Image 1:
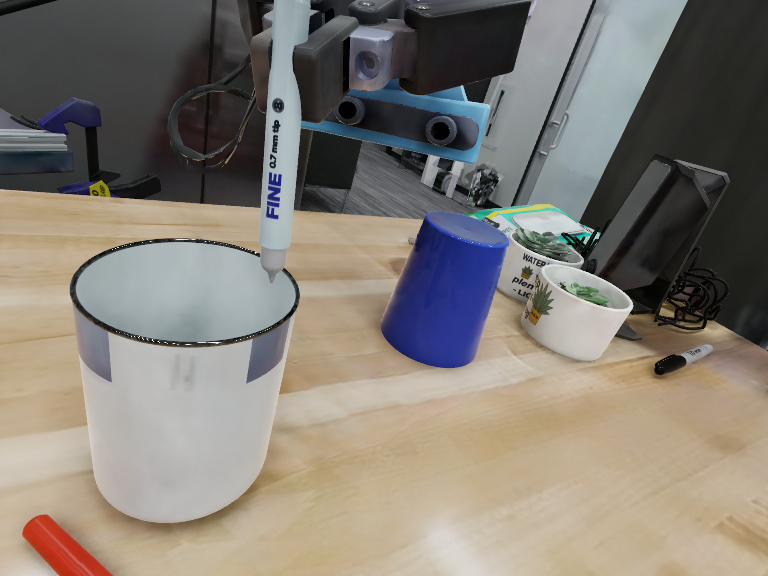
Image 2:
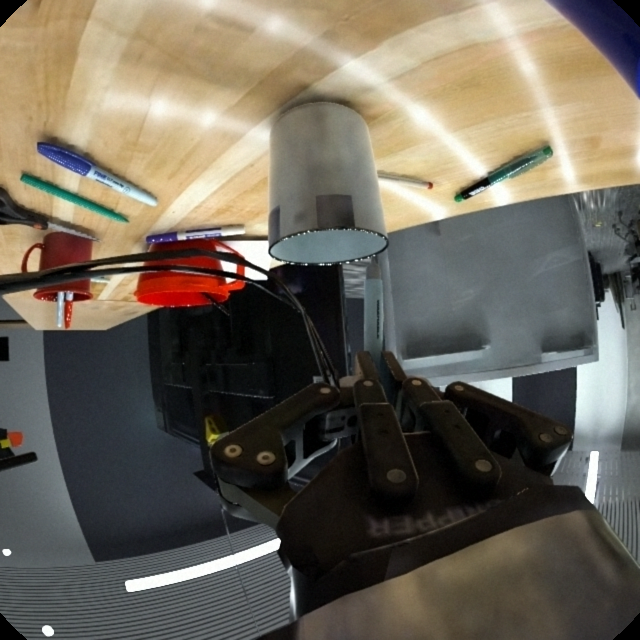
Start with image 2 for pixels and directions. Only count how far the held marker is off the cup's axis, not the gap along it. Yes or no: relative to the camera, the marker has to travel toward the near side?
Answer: No
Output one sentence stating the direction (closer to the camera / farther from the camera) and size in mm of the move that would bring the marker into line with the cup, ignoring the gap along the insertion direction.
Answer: Move it 1.8 mm farther from the camera.
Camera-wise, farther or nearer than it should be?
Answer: Nearer
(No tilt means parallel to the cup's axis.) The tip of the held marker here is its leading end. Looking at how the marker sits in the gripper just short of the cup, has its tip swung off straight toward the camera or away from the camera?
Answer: Its tip has swung 3° away from the camera.
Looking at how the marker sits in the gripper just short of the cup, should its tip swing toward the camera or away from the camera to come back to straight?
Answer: Its tip should swing 3° toward the camera.
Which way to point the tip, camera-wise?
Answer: Toward the camera.
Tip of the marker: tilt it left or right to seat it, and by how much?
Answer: Left by 5°
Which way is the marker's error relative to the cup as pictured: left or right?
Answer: Right
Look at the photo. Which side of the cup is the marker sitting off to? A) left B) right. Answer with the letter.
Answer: B
